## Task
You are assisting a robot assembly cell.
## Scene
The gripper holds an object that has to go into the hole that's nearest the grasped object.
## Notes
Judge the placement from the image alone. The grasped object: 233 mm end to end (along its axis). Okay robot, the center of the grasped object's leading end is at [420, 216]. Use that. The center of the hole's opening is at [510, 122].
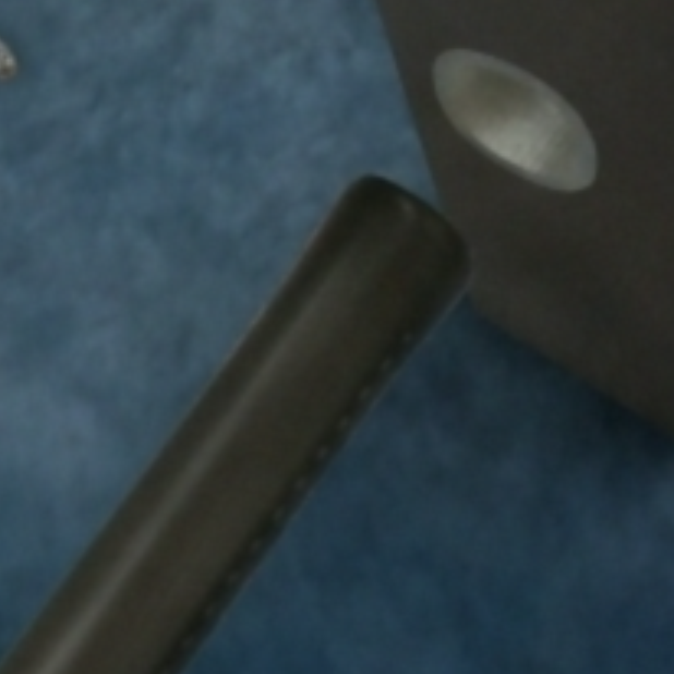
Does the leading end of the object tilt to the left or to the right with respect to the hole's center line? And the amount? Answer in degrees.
Left, 2°
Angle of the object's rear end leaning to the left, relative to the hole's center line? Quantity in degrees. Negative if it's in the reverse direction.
-2
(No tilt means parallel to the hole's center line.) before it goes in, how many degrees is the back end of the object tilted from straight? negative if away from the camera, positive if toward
-5°
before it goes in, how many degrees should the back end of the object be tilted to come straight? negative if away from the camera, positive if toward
+5°
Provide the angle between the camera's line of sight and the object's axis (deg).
77°
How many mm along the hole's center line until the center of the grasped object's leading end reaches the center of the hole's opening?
19.4 mm
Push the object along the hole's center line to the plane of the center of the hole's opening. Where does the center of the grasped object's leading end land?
[498, 117]
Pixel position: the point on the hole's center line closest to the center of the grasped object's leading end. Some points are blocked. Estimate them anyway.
[432, 222]
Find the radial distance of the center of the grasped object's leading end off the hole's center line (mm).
1.9 mm
